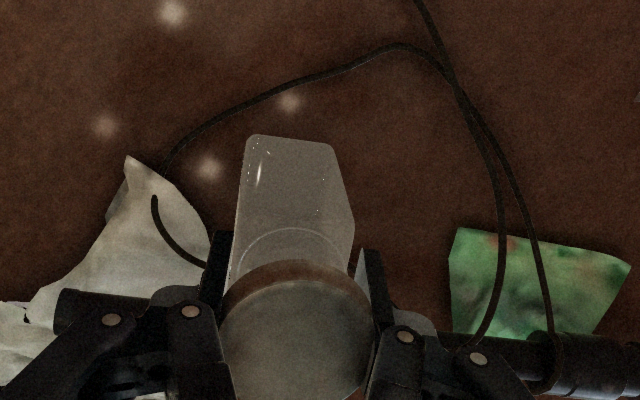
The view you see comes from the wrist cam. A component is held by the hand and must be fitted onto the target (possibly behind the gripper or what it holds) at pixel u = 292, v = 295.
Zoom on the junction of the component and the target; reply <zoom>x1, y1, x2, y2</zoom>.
<zoom>200, 100, 500, 400</zoom>
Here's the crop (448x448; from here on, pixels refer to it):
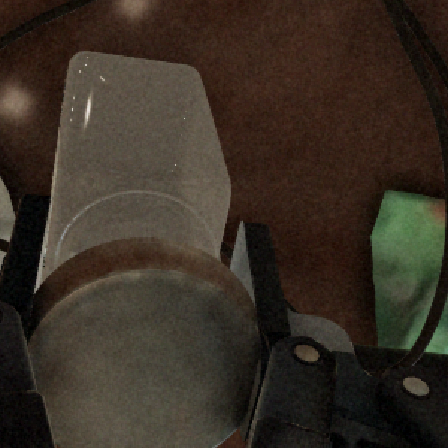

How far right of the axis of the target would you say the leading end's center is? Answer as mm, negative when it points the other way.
0

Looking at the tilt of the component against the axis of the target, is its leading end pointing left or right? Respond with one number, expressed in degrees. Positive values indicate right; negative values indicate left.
0

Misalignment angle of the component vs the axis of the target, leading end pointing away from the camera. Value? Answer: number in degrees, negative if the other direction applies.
0

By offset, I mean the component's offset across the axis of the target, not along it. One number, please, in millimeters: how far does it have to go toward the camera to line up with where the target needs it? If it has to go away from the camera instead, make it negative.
-8 mm

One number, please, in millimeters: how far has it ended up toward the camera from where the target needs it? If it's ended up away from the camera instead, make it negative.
+8 mm
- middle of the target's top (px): (138, 291)
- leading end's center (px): (140, 341)
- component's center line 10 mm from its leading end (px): (141, 374)

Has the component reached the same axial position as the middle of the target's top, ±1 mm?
no
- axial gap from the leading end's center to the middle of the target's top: 30 mm
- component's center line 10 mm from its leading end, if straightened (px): (141, 374)
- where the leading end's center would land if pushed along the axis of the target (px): (138, 261)
